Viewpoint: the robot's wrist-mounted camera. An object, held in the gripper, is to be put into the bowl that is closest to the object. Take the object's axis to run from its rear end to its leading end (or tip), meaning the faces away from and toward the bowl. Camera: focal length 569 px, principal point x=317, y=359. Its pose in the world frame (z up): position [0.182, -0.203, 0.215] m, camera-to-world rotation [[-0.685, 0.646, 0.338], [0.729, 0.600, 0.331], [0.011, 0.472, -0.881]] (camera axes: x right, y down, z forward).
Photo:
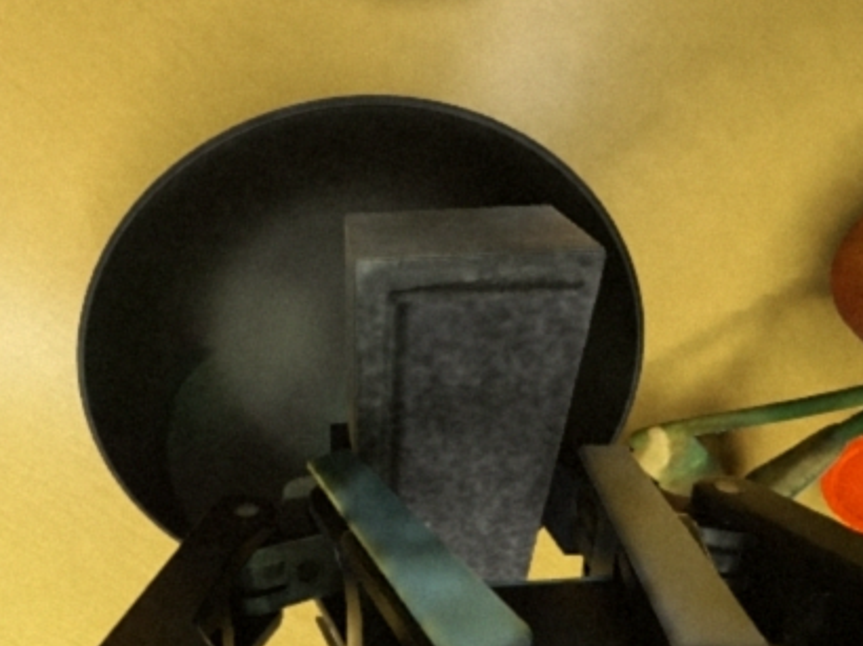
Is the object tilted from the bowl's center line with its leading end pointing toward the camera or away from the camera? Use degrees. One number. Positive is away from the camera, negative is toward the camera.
-3.6
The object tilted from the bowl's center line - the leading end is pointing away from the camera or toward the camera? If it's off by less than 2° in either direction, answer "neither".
Toward
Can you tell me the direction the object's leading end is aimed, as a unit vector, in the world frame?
[-0.03, -0.05, -1.00]
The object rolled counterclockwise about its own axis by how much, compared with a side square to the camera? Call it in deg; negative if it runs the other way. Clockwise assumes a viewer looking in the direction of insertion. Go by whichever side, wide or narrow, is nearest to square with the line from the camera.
-17.7
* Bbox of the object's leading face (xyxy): [344, 203, 551, 560]
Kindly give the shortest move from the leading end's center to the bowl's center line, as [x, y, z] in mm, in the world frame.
[13.0, -15.9, 0.0]
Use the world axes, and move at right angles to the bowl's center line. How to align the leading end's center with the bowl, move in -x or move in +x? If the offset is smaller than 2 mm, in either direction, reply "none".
+x
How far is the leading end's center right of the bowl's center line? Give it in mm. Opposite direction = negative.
19
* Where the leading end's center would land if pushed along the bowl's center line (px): x=426, y=404
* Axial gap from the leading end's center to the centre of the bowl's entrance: 7 mm
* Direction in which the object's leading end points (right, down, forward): [-0.03, -0.52, 0.85]
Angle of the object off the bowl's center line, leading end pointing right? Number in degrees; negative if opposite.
0.0
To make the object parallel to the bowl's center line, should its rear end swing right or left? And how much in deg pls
0.0°
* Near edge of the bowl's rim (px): x=283, y=118
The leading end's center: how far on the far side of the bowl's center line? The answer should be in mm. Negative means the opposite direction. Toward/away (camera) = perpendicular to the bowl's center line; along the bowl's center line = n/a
7
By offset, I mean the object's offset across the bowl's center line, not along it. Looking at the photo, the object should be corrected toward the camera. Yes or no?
Yes
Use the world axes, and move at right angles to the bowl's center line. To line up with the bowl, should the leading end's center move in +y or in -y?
-y
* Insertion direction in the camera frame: [-0.01, -0.47, 0.88]
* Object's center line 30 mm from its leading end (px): x=453, y=488
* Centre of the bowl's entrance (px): x=359, y=401
